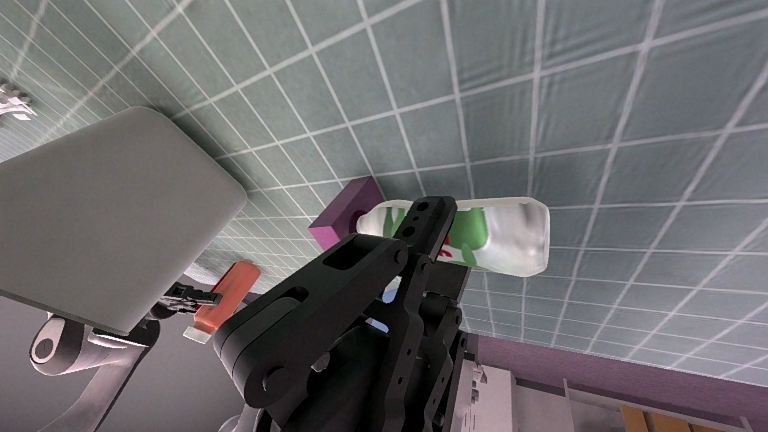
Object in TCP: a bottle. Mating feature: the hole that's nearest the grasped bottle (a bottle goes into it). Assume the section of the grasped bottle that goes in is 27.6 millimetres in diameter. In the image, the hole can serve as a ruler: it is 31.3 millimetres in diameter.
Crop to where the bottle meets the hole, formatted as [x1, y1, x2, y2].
[290, 100, 500, 310]
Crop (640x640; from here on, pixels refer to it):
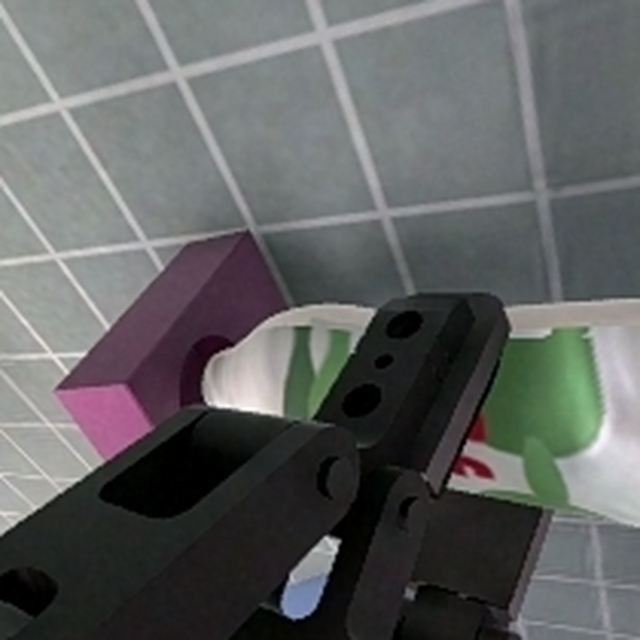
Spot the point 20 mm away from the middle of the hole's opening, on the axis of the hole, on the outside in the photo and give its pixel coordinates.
[284, 390]
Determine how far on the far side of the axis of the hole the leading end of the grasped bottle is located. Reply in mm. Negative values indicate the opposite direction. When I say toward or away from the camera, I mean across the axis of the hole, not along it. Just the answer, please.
+0.4
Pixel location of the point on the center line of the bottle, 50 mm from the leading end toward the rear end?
[392, 394]
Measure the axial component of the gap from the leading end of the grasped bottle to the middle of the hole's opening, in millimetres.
1.7 mm
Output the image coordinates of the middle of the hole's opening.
[219, 395]
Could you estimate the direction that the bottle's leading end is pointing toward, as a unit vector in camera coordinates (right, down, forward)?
[-0.77, -0.02, 0.64]
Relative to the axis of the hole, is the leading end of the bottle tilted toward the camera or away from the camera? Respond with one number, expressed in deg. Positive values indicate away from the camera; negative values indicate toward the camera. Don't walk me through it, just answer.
+8
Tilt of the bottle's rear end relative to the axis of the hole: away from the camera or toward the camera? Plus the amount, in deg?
toward, 8°
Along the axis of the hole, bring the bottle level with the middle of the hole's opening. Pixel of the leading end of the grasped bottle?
[219, 383]
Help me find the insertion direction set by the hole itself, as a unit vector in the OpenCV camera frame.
[-0.85, 0.09, 0.53]
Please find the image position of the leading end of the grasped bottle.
[224, 383]
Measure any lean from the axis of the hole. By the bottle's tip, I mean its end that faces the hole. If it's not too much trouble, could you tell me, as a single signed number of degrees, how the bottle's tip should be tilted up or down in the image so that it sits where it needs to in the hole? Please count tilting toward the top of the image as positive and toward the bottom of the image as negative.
-6°
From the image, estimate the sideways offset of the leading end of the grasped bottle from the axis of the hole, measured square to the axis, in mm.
2.9 mm
